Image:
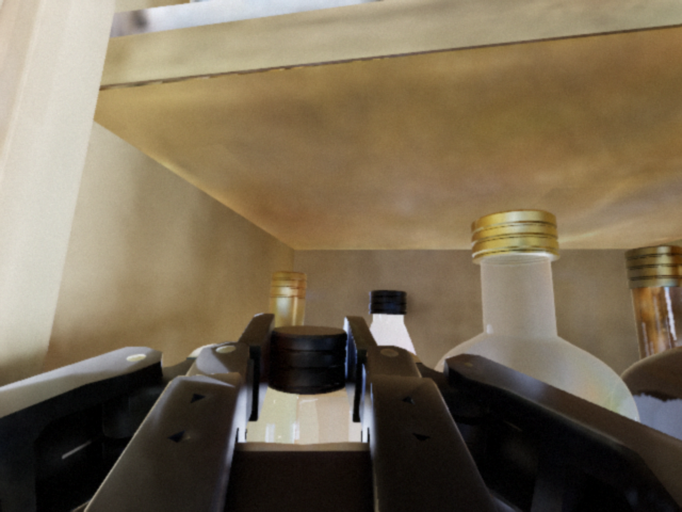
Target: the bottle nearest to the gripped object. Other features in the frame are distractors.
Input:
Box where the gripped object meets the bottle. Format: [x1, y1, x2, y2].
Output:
[200, 260, 390, 450]
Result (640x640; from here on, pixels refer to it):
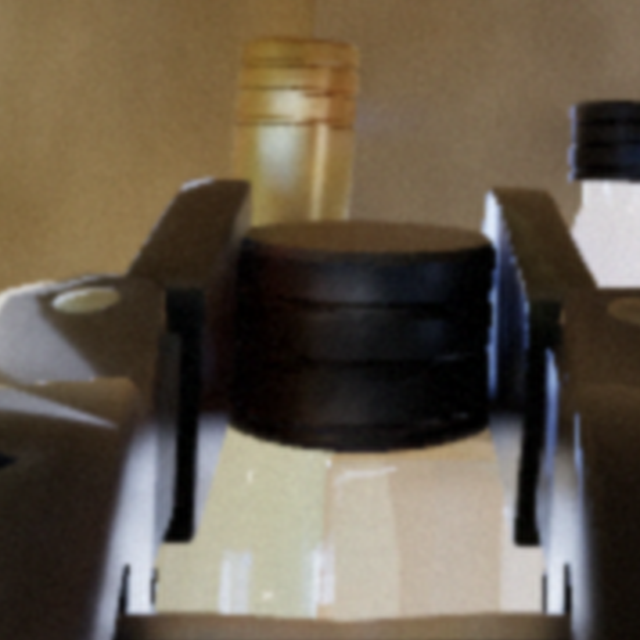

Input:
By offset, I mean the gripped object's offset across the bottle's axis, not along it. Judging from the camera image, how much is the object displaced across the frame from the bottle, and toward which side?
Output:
9 mm toward the left

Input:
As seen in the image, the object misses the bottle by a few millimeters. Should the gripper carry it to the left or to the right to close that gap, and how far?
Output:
To the right, 9 mm

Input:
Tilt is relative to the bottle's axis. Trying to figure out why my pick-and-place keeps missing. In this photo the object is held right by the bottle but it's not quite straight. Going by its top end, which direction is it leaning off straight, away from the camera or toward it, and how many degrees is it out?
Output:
Toward the camera, 4°

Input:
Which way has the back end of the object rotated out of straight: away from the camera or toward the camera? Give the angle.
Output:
Toward the camera, 4°

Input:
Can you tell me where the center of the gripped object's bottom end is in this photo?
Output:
[360, 410]

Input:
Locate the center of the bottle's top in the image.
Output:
[442, 465]

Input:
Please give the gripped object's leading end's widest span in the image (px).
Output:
275 px

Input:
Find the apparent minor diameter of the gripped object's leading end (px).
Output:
80 px

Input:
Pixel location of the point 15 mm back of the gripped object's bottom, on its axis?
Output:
[367, 270]

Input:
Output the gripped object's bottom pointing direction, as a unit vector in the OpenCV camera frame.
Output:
[-0.04, 0.99, -0.11]

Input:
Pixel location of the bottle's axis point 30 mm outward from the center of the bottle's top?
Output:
[453, 184]

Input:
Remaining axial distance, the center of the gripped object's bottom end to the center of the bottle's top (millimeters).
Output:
5 mm

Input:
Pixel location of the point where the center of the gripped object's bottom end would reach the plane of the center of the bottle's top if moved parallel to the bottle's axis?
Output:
[357, 463]

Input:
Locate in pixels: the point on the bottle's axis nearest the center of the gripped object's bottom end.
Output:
[444, 412]
